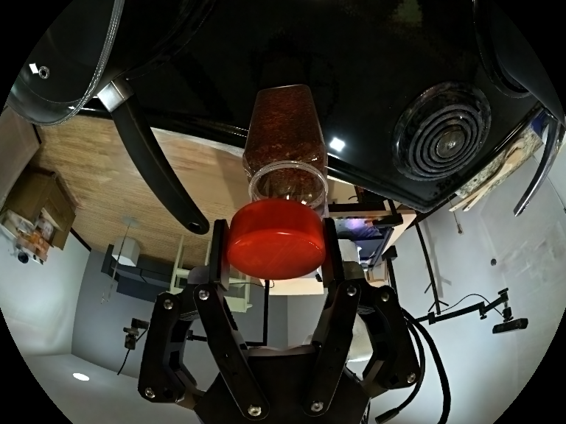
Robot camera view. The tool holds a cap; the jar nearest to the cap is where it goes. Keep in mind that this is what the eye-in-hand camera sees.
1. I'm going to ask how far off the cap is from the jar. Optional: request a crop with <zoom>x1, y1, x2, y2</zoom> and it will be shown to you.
<zoom>180, 140, 370, 330</zoom>
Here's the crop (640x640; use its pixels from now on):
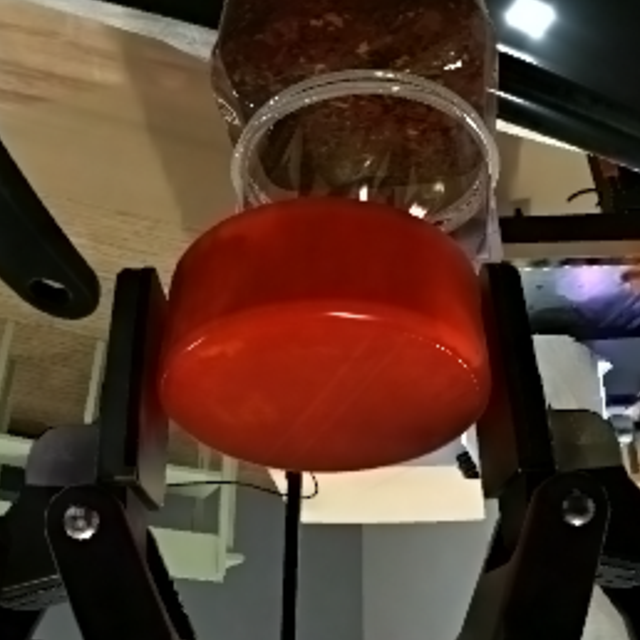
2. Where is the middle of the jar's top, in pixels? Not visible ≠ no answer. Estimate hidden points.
(367, 267)
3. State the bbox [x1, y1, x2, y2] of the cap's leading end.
[170, 195, 477, 383]
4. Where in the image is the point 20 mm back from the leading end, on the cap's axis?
(323, 402)
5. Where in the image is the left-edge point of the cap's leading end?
(171, 306)
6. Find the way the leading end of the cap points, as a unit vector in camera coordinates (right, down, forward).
[-0.02, -0.74, 0.67]
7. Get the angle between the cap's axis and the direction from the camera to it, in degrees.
53 deg
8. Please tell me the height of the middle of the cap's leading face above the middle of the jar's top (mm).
7.1 mm
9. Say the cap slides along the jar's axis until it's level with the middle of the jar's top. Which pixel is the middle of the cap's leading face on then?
(324, 272)
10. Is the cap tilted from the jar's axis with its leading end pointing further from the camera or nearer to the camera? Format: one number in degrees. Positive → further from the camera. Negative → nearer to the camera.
+9
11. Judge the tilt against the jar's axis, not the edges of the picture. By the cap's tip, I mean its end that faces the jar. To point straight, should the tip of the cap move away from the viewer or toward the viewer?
toward
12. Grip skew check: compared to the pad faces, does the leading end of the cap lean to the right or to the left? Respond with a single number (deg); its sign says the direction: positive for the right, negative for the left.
+3
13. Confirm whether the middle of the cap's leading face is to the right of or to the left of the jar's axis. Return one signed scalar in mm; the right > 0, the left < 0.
-8.0
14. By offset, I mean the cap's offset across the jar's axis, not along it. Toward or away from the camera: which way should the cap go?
Toward the camera
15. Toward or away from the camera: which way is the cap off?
Away from the camera
